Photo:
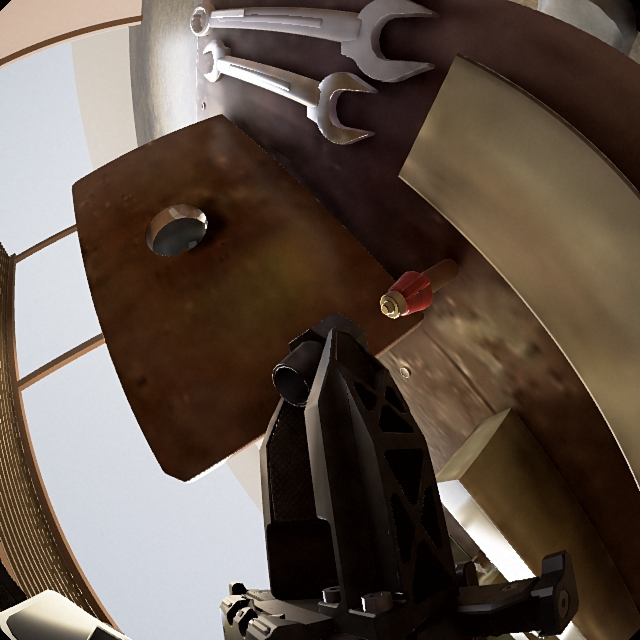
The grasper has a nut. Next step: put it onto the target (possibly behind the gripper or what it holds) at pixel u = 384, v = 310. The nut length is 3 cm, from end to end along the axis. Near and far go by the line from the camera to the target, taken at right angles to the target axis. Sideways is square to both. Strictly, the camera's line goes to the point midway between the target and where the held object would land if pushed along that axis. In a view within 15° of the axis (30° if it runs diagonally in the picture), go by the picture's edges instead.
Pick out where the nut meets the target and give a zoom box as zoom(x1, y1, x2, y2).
zoom(250, 270, 410, 430)
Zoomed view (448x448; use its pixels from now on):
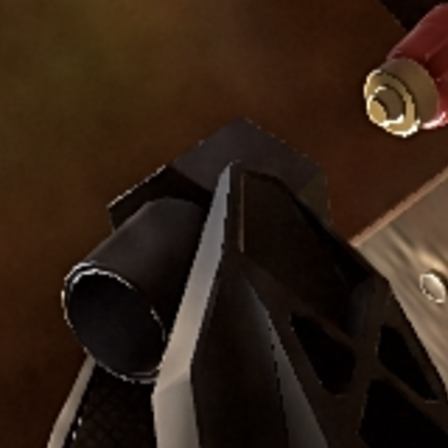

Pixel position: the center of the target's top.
(376, 112)

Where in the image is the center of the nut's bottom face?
(256, 205)

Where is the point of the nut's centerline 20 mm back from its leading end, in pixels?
(168, 280)

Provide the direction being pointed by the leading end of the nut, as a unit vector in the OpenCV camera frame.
[0.55, -0.37, 0.75]

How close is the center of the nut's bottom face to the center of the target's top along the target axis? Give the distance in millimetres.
25.0 mm

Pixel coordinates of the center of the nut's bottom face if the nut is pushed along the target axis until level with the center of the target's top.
(383, 124)

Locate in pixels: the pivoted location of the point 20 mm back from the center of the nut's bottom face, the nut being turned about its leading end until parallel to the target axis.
(131, 282)

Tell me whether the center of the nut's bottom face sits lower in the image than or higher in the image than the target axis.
lower

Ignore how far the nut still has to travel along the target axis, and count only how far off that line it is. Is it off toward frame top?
No

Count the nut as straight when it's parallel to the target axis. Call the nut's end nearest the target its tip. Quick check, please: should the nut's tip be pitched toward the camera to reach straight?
Yes
